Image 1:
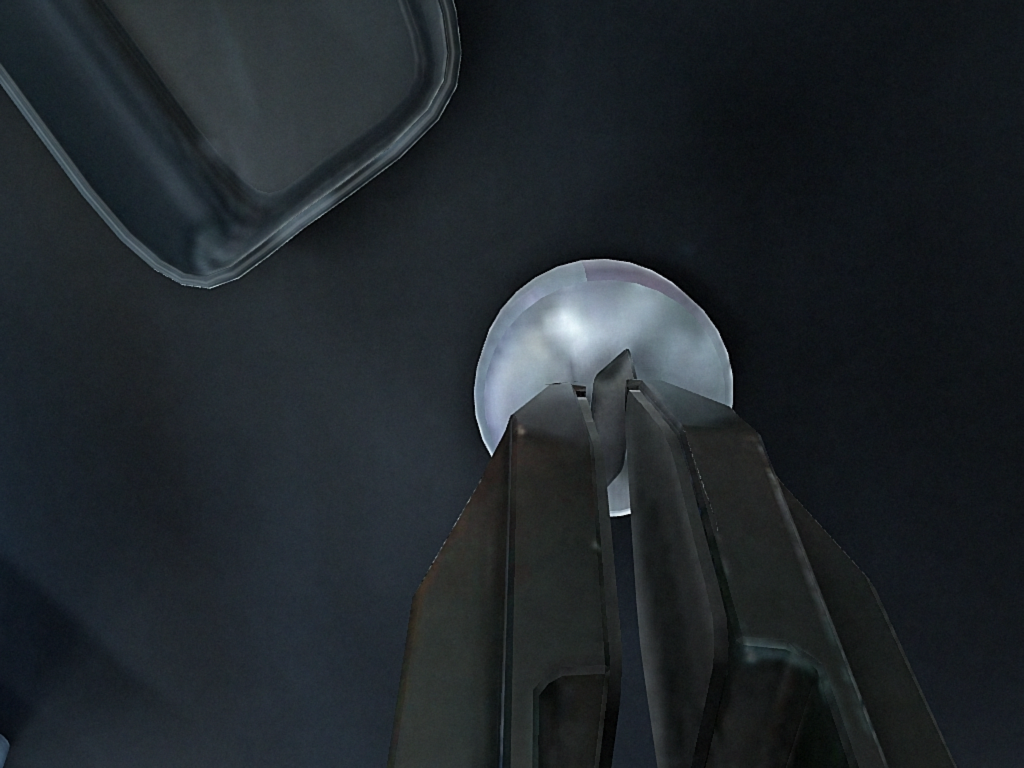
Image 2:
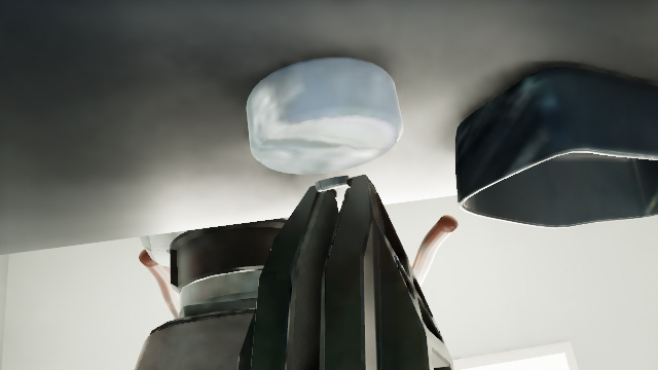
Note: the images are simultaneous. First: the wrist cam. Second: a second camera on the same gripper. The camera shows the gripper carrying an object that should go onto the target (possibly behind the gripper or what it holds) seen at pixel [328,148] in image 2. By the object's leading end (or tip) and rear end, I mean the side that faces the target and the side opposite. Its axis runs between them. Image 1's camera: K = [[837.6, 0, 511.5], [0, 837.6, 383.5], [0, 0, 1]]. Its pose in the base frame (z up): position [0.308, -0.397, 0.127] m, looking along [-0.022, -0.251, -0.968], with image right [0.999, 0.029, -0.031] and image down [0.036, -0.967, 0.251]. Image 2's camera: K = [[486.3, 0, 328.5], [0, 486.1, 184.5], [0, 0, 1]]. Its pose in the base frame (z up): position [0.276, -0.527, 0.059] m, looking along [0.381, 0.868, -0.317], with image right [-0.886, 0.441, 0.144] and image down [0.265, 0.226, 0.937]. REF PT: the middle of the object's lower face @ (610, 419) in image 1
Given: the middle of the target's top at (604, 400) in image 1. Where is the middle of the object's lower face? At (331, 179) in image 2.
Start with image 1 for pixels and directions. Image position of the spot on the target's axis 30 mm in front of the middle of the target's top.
(625, 476)
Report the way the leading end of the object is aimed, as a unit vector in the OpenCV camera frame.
[0.01, 0.06, 1.00]
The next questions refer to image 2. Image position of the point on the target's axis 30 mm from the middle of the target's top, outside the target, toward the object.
(348, 273)
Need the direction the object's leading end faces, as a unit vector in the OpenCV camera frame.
[-0.27, -0.96, 0.03]
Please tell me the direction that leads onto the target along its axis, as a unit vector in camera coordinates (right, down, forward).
[-0.14, -0.94, 0.32]
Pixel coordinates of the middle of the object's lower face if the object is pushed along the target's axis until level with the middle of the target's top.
(326, 148)
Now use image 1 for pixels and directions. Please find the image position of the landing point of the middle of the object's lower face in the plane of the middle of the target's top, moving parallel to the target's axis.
(605, 403)
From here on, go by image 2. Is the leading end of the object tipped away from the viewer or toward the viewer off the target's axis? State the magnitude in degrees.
17 degrees toward
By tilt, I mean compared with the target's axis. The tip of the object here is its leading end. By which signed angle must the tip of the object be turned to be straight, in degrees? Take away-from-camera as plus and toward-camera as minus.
+17°
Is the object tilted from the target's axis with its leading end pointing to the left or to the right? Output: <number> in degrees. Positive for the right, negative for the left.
-7
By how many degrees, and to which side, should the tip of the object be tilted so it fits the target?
7° to the right
